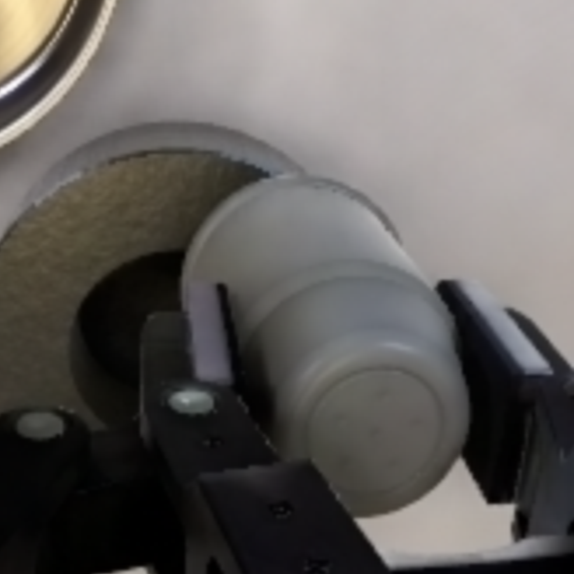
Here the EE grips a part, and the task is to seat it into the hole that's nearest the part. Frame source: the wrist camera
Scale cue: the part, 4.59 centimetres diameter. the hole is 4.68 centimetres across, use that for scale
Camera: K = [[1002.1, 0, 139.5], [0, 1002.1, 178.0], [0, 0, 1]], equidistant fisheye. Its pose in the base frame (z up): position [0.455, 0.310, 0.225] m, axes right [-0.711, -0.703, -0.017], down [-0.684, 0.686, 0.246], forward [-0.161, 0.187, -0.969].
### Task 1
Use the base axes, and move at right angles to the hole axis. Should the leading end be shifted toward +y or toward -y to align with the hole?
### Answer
+y
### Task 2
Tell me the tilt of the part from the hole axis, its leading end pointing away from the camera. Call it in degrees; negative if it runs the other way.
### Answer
3
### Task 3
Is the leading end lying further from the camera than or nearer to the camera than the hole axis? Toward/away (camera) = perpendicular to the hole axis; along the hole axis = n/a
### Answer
nearer
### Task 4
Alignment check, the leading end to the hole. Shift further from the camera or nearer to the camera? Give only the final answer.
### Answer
further
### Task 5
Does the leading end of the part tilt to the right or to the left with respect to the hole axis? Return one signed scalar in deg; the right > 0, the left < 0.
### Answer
-2
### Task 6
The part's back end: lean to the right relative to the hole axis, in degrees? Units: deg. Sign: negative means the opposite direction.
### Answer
2
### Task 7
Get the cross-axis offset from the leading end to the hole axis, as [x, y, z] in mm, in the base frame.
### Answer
[3.7, 29.2, 0.0]
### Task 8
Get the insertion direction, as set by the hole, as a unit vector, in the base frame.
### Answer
[0.00, 0.00, -1.00]
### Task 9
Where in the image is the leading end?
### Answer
[294, 284]
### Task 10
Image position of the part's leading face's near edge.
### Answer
[274, 174]
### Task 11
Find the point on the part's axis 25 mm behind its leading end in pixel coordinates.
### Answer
[315, 324]
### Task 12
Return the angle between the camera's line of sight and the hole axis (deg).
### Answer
24°
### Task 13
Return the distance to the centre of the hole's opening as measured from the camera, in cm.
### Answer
21.4 cm
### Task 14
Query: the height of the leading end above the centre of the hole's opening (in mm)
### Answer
6.4 mm
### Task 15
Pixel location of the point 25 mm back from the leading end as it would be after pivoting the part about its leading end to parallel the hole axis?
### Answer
[311, 332]
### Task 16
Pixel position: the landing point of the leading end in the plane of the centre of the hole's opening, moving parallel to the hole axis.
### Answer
[290, 273]
